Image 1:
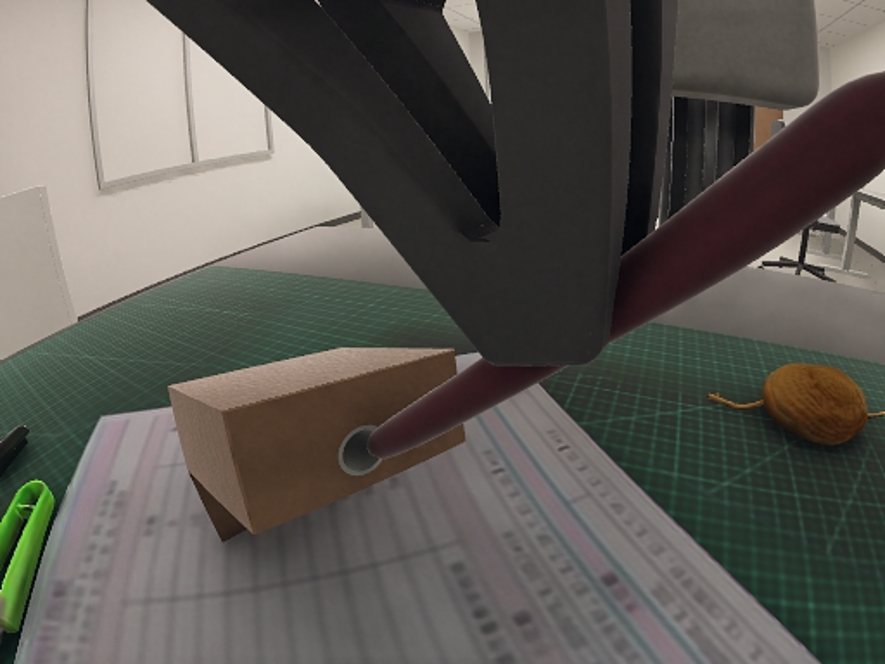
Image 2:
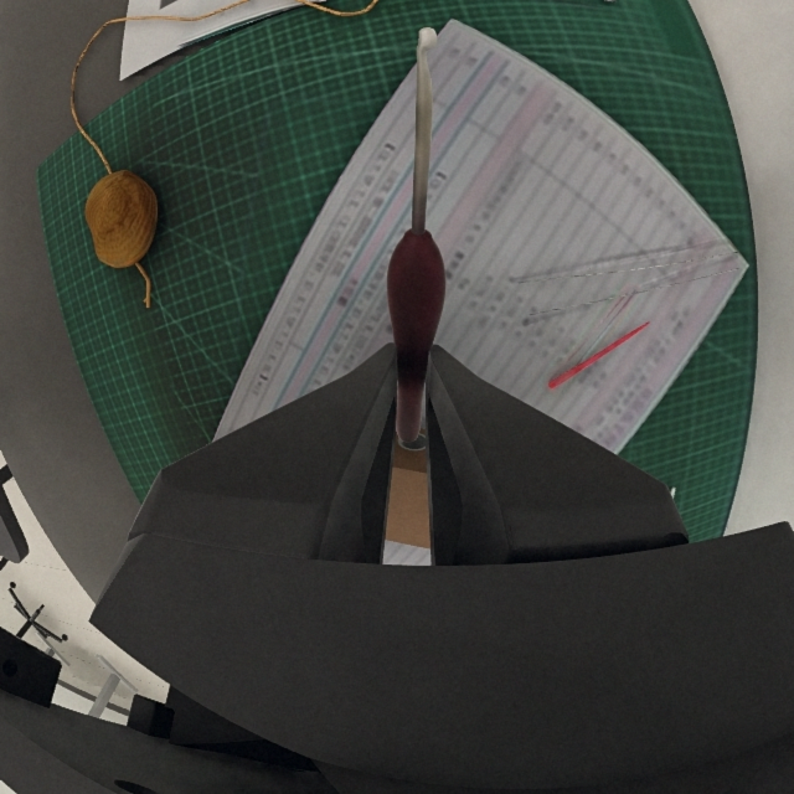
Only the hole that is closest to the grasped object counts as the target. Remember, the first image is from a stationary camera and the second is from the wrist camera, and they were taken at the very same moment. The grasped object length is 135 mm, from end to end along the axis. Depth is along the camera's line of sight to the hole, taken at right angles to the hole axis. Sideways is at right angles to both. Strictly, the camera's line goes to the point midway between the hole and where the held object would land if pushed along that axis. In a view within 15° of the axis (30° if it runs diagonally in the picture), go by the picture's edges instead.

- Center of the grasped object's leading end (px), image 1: [379, 446]
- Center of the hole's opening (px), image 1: [363, 450]
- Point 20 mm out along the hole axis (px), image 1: [429, 469]
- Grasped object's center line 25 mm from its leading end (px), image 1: [439, 410]
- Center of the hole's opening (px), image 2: [413, 441]
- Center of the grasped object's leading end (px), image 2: [407, 437]
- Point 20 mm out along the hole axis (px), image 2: [416, 401]
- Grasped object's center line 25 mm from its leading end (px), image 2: [409, 411]
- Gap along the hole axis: 2.3 mm
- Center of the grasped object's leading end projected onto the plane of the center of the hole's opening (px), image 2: [407, 441]
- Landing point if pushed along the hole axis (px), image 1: [372, 444]
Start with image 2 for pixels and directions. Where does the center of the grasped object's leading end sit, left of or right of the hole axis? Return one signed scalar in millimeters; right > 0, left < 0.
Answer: -2.6
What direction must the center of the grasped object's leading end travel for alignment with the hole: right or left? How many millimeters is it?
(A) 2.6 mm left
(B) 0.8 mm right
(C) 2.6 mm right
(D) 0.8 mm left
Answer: C
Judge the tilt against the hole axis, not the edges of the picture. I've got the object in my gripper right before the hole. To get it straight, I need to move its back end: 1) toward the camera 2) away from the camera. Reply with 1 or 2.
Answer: 2
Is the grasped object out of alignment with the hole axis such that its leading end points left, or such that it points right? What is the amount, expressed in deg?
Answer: Left, 1°
